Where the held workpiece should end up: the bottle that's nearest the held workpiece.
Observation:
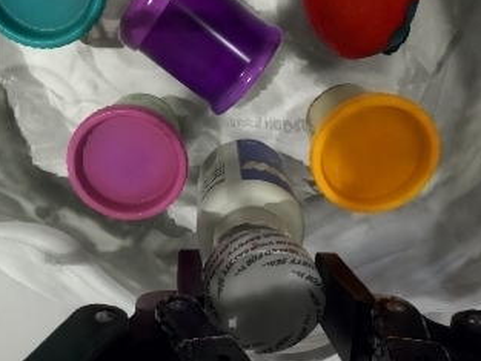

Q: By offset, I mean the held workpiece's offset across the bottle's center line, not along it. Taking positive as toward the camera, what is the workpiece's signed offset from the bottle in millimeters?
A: +4.9 mm

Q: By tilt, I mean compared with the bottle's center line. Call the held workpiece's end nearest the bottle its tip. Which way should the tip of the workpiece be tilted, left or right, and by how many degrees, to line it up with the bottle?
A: Right, 4 degrees
